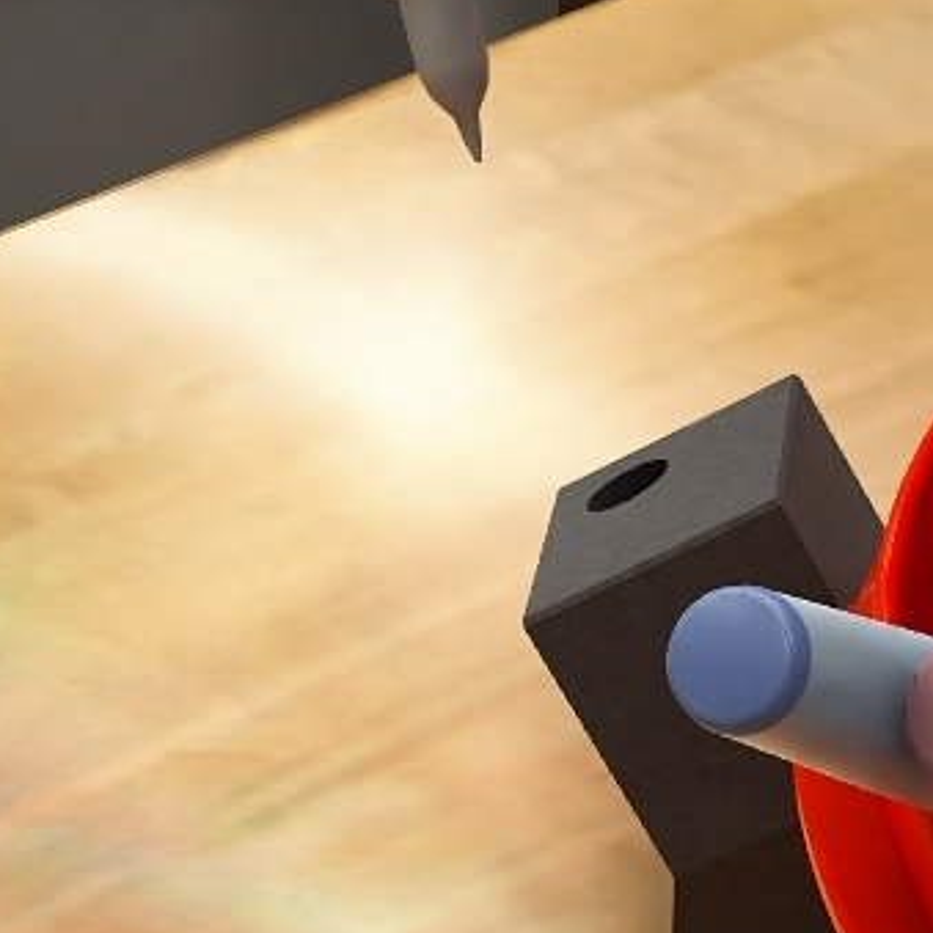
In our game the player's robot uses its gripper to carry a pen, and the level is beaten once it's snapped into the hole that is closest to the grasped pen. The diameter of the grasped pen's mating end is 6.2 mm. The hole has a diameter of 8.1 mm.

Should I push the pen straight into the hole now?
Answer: No. Tilt the pen's back end 15° to the left and 17° toward the viewer, pivoting on its leading end. Shift the pen 3 mm to the left and 5 mm away from the viewer. Then guide it straight in.
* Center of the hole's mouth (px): (627, 485)
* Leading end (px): (478, 162)
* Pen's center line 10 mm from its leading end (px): (447, 44)
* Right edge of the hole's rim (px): (668, 461)
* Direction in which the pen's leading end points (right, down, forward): [0.26, 0.97, 0.02]
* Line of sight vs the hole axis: 73°
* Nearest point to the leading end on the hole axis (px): (442, 170)
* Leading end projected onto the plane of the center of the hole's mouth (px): (664, 481)
